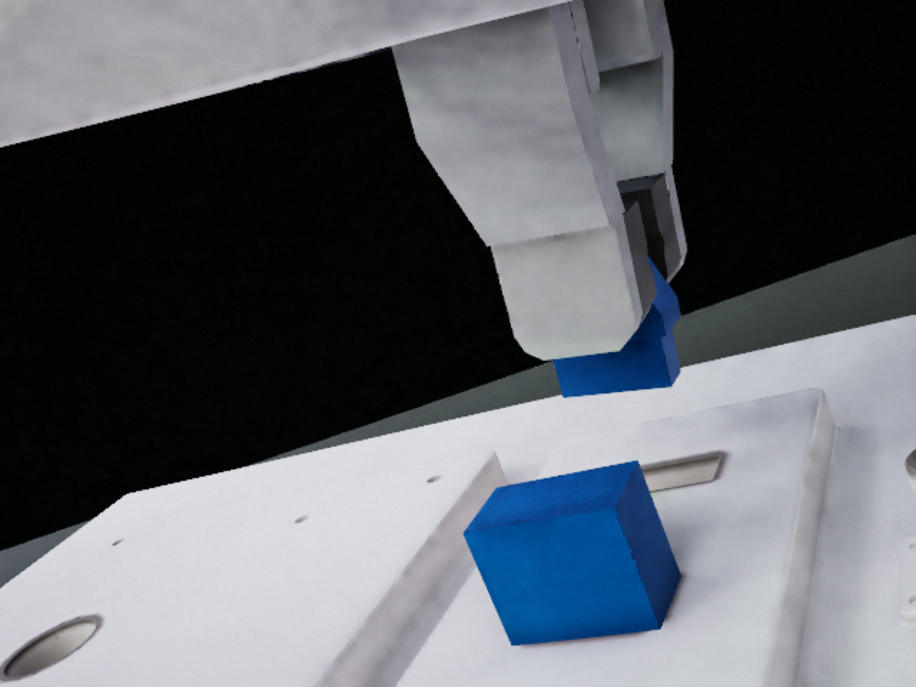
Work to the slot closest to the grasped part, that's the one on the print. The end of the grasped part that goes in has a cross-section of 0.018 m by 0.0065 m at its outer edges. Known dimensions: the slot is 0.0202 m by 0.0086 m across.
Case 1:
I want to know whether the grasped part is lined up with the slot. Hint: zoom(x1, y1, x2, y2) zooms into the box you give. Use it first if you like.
zoom(480, 300, 760, 580)
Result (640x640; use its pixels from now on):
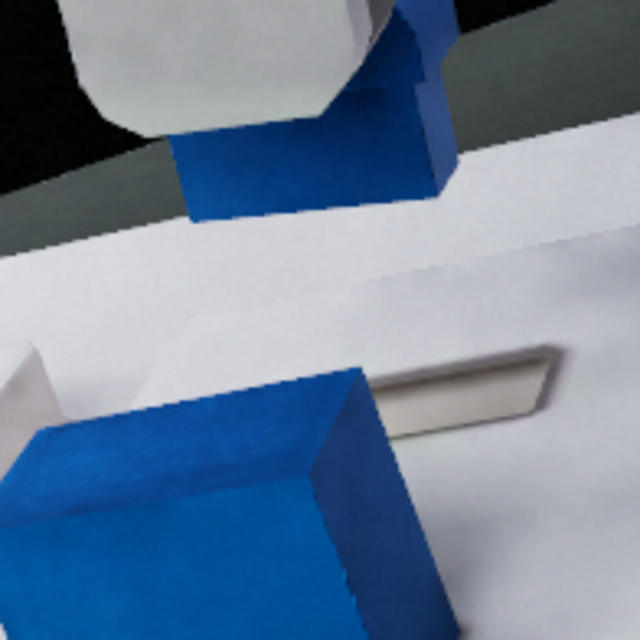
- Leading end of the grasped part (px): [324, 194]
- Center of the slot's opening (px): [403, 405]
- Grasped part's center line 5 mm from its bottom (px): [308, 126]
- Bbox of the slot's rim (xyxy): [257, 352, 552, 457]
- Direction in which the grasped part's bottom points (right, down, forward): [0.26, 0.93, 0.26]
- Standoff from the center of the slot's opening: 16.7 mm
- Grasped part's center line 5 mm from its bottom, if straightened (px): [300, 128]
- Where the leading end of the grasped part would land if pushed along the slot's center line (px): [402, 406]
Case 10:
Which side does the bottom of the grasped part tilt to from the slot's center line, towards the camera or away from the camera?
Away
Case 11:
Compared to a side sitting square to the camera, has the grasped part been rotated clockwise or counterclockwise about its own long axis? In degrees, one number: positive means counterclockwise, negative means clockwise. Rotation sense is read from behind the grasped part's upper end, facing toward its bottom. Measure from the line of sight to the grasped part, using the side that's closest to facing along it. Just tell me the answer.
-19
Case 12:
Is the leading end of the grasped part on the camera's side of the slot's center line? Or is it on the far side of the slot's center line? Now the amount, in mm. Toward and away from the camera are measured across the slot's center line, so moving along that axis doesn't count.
Camera's side, 0.1 mm
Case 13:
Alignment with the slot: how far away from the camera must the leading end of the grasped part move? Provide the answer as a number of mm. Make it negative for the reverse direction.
0.1
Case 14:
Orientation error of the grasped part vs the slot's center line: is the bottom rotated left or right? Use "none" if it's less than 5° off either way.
Left
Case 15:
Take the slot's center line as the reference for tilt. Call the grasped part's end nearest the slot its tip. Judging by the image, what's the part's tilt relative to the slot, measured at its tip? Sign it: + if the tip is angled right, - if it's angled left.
-7°
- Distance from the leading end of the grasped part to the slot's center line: 0.1 mm
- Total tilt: 7°
